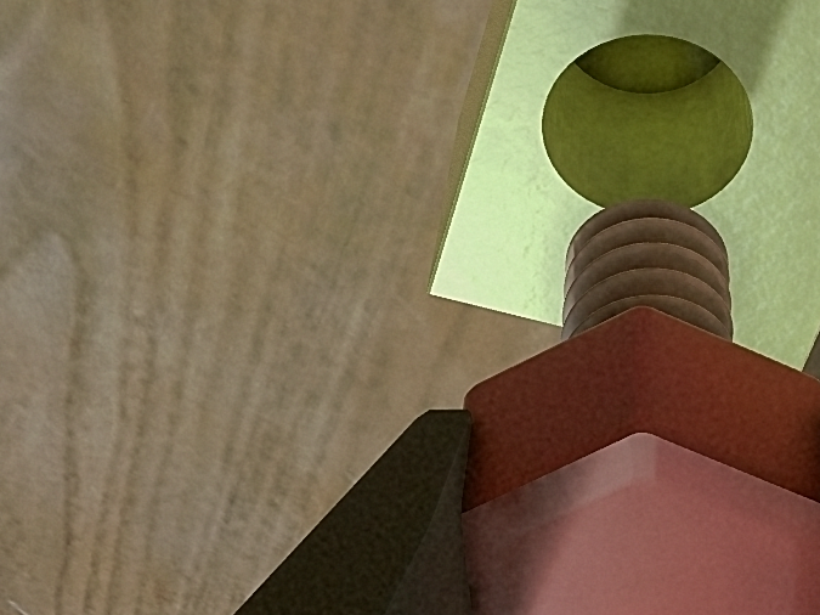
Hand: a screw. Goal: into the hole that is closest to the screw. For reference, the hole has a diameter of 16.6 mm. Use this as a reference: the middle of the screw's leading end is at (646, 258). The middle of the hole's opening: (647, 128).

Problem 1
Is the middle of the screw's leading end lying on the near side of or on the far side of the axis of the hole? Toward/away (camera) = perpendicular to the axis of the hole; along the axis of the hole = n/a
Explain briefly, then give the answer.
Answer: Leading end at (646, 258), hole at (647, 128)
Gap along the axis ≈ 9.8 mm
Pushed straight in, it lands at (646, 187)
Its miss has a component of 59.4 px to the far side
Scale that way ≈ 10.72 px/mm
Offset = 59.4 / 10.72 = 5.5 mm
So: far side

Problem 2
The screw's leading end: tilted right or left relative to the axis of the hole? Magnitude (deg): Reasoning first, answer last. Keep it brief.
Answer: Leading end at (646, 258)
30 mm back along its center line: (648, 555)
If it were straight, that would be at (647, 547)
The difference has a component of 0.8 px right
At about 16.64 px/mm, that's 0.8 / 16.64 = 0.0 mm
Its tail end leans asin(0.0 / 30) = 0° that way
So: 0°

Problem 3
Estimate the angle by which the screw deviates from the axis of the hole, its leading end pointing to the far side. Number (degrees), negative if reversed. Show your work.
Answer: If it were straight, the screw would be seen about 35° from end-on
It's seen about 36° from end-on
Its tail end leans 36 - 35 = 1° to the far side, so its leading end points to the near side
So: -1
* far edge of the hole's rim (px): (647, 216)
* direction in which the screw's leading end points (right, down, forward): [0.02, -0.52, 0.85]
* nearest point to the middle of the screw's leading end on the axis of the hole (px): (647, 196)
